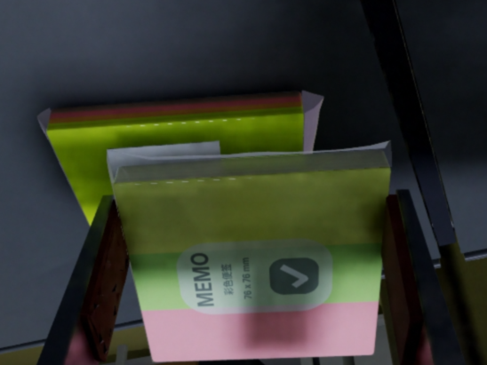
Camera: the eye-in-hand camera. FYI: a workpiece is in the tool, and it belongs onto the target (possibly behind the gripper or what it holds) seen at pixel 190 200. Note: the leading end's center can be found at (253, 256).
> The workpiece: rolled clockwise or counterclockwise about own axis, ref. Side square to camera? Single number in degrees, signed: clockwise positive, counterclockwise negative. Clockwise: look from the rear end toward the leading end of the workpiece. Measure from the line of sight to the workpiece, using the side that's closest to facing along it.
-1.6
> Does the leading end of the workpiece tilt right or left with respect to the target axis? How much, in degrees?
right, 1.4 deg
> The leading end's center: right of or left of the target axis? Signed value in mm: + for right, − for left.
+21.1
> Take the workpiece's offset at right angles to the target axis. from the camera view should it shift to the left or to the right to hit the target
to the left
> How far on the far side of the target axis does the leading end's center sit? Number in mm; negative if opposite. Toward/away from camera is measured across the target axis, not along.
+2.6
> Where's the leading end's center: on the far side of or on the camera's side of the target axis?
far side
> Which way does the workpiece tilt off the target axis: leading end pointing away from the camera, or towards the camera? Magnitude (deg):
away, 17.6 deg
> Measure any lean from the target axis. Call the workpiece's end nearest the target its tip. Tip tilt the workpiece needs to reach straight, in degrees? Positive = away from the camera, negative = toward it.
-17.6°
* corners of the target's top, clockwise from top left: (41, 130), (308, 112), (304, 253), (105, 263)
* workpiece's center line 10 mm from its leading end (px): (253, 278)
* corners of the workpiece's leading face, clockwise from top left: (107, 147), (387, 129), (369, 344), (153, 351)
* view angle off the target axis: 53.8 deg
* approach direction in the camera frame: [0.01, -0.79, 0.61]
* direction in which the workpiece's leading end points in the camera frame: [0.03, -0.57, 0.82]
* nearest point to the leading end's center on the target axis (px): (188, 252)
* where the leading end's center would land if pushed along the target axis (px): (250, 204)
